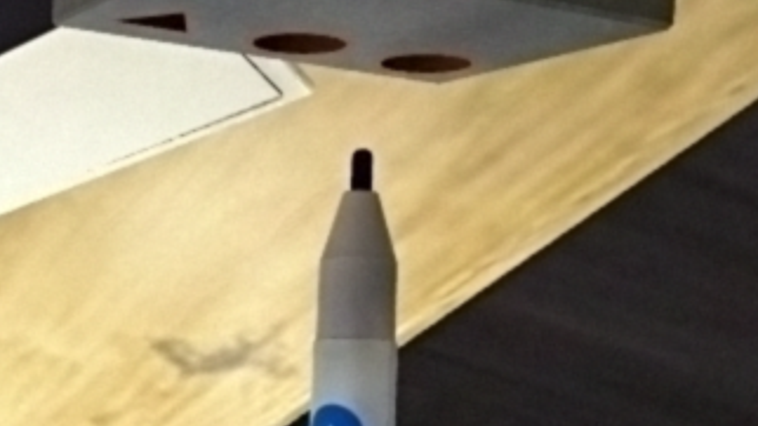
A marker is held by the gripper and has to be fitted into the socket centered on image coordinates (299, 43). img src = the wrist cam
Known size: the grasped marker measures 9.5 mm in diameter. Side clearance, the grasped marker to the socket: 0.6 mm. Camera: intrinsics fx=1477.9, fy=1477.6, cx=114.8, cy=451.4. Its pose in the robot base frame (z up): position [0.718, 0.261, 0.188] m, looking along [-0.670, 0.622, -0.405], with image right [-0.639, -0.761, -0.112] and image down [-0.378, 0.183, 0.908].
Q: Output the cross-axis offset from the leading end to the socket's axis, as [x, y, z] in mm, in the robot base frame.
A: [4.4, 6.4, 0.1]
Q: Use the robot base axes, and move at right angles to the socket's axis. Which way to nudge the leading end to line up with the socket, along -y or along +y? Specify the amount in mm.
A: +y, 6.4 mm
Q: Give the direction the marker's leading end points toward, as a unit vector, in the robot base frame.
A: [0.34, -0.20, -0.92]
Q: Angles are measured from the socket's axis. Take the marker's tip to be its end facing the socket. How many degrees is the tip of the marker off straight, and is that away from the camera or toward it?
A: 5°, away from the camera
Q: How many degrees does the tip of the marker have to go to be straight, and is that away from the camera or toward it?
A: 5°, toward the camera
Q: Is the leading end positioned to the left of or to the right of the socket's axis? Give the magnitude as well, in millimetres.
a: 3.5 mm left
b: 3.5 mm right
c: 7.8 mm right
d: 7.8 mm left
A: c
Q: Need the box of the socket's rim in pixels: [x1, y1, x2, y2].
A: [252, 33, 346, 53]
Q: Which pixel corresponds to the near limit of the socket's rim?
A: (298, 33)
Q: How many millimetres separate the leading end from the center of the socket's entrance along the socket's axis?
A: 11.7 mm
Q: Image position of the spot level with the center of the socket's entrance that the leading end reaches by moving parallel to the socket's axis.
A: (368, 45)
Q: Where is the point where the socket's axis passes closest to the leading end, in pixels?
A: (294, 147)
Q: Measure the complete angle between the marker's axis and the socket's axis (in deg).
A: 5°
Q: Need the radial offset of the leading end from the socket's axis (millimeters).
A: 7.8 mm
